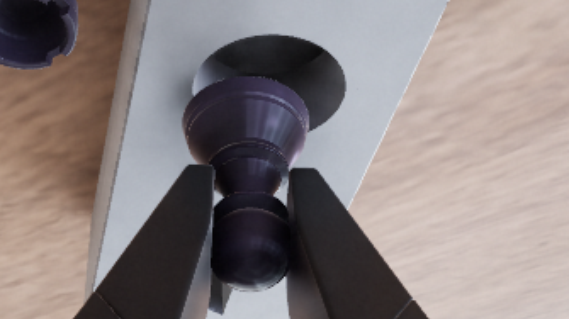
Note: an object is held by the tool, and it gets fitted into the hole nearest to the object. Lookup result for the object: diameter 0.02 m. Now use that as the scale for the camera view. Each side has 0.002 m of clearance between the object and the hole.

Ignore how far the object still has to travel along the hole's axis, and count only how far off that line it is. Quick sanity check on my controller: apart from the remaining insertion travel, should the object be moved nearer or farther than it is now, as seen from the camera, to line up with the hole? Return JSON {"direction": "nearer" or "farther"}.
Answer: {"direction": "nearer"}
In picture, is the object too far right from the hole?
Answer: No
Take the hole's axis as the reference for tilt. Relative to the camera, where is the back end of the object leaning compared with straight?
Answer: Toward the camera
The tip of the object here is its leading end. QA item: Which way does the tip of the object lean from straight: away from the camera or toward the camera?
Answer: The tip leans 4° away from the camera.
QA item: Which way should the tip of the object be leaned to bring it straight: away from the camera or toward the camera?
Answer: The tip should be leaned 4° toward the camera.
